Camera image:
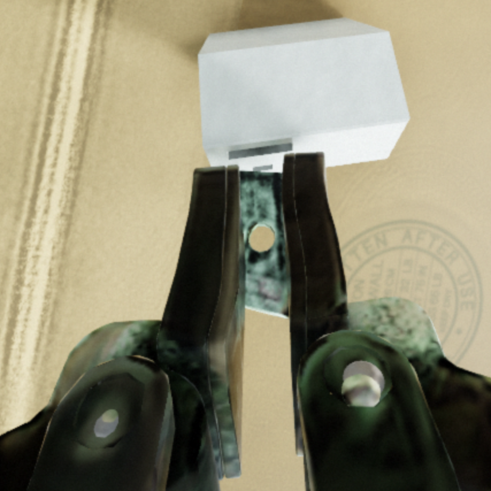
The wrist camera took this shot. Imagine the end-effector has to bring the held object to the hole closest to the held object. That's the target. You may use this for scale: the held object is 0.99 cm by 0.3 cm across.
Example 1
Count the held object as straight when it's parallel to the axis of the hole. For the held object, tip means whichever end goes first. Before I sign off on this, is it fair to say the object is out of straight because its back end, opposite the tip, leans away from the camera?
No

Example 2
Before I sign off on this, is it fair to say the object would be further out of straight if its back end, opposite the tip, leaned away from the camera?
No

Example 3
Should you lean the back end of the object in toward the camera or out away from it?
away

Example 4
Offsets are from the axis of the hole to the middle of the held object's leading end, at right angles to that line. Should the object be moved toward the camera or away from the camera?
toward the camera

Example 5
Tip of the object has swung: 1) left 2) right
2
